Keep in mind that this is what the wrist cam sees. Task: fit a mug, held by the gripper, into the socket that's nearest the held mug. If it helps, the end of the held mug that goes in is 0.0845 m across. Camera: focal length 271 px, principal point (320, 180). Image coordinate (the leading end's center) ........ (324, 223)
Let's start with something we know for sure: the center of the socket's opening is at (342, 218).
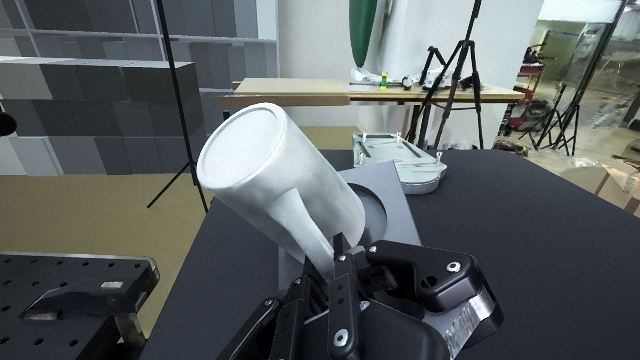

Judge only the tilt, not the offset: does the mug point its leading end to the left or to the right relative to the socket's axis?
right
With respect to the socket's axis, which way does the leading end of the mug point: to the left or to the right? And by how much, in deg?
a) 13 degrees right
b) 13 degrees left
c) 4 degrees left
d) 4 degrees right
a
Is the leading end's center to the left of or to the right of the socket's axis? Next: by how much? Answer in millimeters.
left, 18.2 mm
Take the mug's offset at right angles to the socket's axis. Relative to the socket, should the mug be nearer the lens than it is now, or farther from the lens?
Farther
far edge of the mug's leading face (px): (313, 191)
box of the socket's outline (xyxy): [299, 182, 387, 262]
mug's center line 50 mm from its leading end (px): (298, 198)
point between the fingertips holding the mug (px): (331, 251)
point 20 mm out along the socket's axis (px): (338, 209)
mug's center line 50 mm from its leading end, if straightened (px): (311, 196)
